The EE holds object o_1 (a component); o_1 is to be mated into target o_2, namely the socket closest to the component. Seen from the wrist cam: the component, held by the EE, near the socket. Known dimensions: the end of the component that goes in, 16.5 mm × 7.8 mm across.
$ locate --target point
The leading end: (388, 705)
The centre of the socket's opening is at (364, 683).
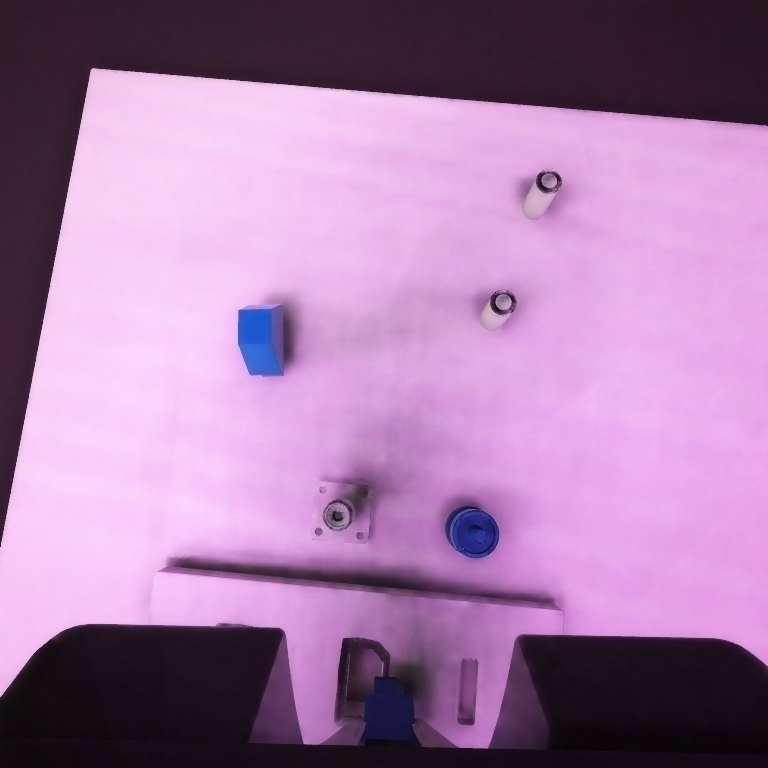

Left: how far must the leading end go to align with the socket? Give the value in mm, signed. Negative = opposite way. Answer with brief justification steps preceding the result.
Leading end at (388, 705), socket at (364, 683)
Gap along the axis ≈ 3.9 mm
Pushed straight in, it lands at (388, 700)
Its miss has a component of 24.7 px right
Scale that way ≈ 3.63 px/mm
Offset = 24.7 / 3.63 = 6.8 mm
So: 6.8

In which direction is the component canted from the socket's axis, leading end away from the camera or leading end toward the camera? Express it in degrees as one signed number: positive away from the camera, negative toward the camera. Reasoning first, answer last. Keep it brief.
If it were straight, the component would be seen about 20° from end-on
It's seen about 35° from end-on
Its back end leans 35 - 20 = 15° away from the camera, so its leading end points toward the camera
So: -15

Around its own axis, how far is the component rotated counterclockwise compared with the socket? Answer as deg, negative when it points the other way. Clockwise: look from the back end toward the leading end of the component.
4

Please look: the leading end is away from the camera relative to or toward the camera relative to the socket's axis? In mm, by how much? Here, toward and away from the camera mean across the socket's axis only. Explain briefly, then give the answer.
Leading end at (388, 705), socket at (364, 683)
Gap along the axis ≈ 3.9 mm
Pushed straight in, it lands at (388, 700)
Its miss has a component of 16.2 px away from the camera
Scale that way ≈ 3.88 px/mm
Offset = 16.2 / 3.88 = 4.2 mm
So: 4.2 mm away

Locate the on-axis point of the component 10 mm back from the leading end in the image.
(388, 731)

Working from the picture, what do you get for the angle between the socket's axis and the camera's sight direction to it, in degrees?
18

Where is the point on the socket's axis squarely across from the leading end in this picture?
(363, 688)
